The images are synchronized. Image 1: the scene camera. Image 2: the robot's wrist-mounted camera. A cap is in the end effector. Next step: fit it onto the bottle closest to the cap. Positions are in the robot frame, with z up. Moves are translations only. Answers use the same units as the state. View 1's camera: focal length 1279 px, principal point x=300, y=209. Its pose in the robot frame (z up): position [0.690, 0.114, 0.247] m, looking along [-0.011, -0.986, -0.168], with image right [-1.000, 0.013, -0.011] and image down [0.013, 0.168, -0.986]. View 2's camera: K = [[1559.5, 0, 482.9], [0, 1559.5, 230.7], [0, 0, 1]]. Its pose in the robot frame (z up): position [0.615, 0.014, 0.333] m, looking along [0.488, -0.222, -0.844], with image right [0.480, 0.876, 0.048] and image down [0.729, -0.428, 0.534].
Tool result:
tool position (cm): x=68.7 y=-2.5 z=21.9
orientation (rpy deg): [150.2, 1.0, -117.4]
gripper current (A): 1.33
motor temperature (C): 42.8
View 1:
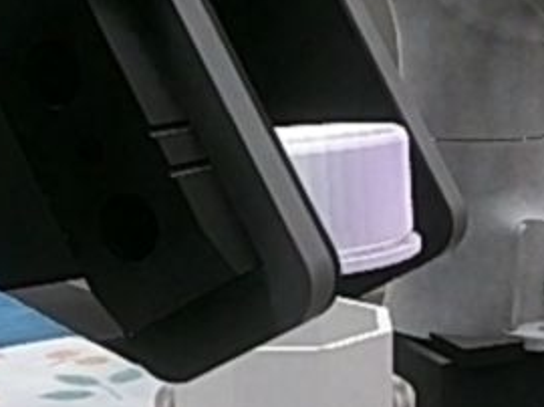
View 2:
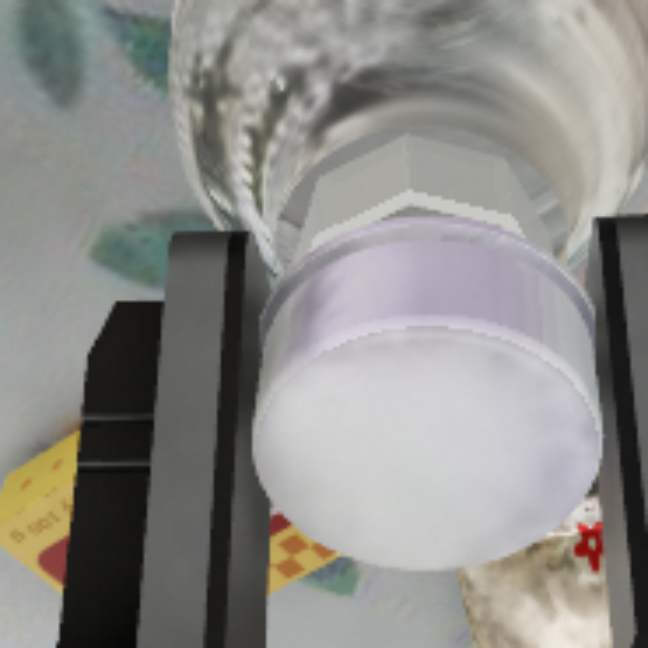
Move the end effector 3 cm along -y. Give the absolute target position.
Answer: x=68.7 y=-5.5 z=21.9
